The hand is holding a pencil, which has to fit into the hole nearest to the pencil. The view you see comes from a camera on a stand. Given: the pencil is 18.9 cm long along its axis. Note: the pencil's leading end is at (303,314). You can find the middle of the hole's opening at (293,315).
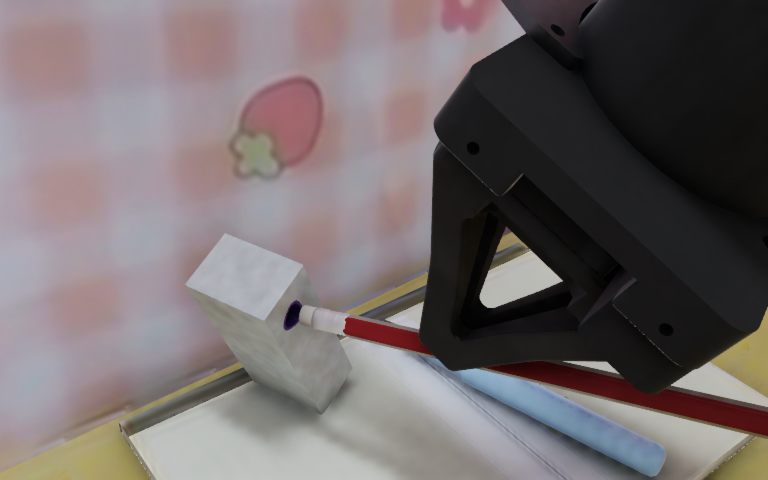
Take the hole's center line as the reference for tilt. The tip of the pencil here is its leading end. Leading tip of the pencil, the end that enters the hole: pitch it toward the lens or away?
Toward the lens
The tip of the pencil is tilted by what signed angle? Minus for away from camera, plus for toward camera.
-9°
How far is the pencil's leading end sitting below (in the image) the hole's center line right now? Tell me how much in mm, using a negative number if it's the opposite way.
-2
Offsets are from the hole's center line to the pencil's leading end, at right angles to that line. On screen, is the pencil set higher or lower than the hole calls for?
higher
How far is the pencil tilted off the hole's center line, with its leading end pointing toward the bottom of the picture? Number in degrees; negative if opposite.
8
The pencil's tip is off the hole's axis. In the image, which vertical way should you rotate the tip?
Up
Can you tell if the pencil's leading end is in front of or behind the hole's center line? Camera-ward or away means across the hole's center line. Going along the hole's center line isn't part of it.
behind
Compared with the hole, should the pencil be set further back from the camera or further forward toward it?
Further forward
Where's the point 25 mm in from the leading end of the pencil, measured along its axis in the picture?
(365,329)
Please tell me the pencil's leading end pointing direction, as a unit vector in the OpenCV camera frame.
[-0.83, -0.13, 0.54]
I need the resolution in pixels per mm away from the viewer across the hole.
1.5
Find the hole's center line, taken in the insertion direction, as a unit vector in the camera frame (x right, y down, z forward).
[-0.85, -0.31, 0.44]
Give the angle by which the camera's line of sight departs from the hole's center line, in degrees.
60
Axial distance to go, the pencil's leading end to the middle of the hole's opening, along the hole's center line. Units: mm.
3 mm
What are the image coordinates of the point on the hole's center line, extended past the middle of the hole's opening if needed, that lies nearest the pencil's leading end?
(299,318)
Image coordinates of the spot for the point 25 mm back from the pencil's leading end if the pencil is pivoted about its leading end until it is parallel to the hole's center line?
(366,342)
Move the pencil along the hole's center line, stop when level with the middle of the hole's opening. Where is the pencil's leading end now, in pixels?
(297,312)
